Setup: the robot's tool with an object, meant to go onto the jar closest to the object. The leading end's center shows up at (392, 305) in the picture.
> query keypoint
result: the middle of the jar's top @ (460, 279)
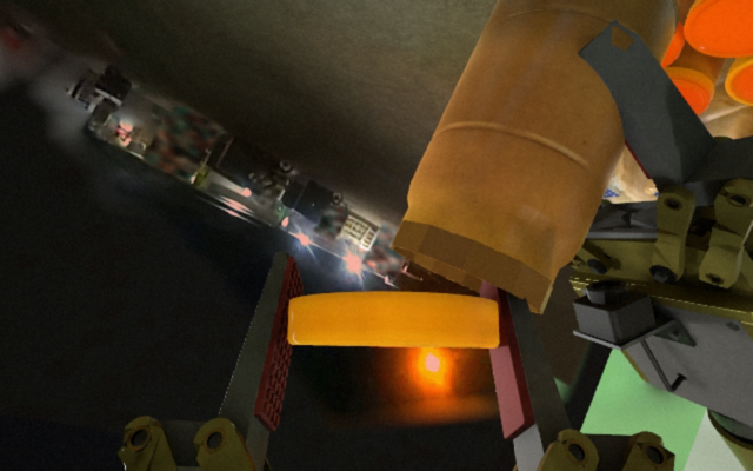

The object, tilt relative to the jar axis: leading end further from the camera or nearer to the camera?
Further
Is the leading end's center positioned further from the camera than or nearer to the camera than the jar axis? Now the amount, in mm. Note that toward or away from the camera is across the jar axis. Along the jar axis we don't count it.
Can't tell exactly from this view: somewhere between 33.0 mm nearer and 14.0 mm nearer. A closer look or another angle would help.
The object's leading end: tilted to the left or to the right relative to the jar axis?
Left
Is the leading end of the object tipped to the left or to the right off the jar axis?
Left
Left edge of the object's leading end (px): (293, 304)
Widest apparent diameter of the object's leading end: 208 px
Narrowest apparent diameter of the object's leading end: 22 px
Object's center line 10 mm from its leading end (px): (392, 333)
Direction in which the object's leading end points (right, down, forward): [0.02, -0.96, 0.28]
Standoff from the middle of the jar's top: 21.4 mm
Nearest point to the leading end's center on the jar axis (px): (440, 326)
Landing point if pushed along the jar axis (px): (416, 253)
